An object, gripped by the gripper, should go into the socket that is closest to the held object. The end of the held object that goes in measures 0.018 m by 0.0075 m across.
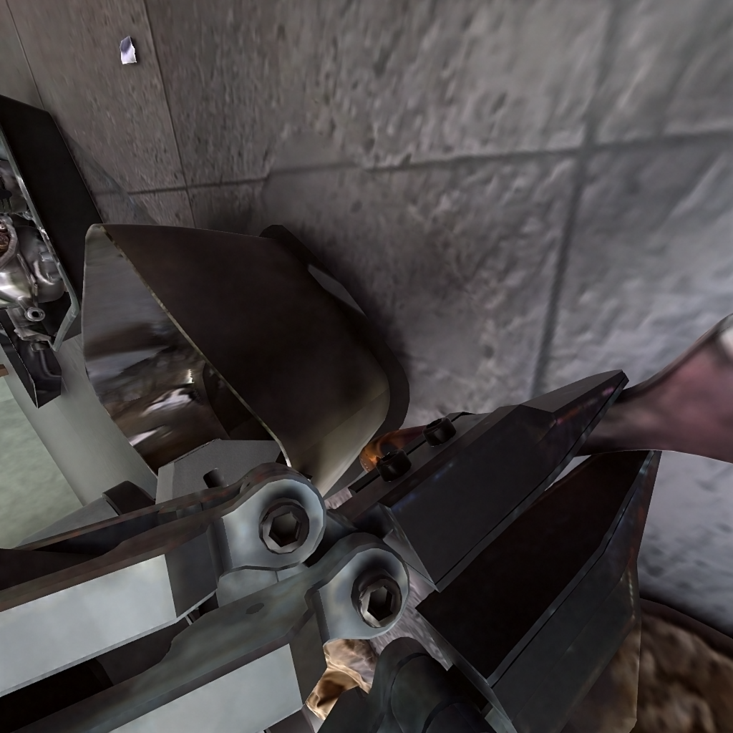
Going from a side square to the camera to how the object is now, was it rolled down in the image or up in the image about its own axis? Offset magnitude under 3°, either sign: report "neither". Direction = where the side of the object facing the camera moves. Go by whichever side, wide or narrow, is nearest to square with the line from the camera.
down

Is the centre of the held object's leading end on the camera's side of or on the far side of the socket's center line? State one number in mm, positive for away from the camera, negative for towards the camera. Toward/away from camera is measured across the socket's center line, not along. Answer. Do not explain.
3.1

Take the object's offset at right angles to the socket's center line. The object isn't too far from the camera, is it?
Yes, it is.

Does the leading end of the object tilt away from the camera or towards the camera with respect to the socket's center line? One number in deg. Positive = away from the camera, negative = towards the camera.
7

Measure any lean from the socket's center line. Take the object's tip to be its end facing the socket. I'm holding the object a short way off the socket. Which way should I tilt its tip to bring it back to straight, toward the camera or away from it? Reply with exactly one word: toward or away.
toward

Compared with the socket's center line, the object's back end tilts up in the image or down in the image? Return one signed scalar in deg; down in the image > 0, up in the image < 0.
0

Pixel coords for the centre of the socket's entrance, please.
(217, 484)

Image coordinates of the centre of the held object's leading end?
(366, 461)

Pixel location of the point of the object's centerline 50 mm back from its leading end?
(456, 447)

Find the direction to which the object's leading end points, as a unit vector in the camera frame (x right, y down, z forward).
[-0.54, 0.30, 0.78]

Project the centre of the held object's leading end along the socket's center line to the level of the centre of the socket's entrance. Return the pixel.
(221, 484)

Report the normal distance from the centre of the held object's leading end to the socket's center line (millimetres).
3.1 mm
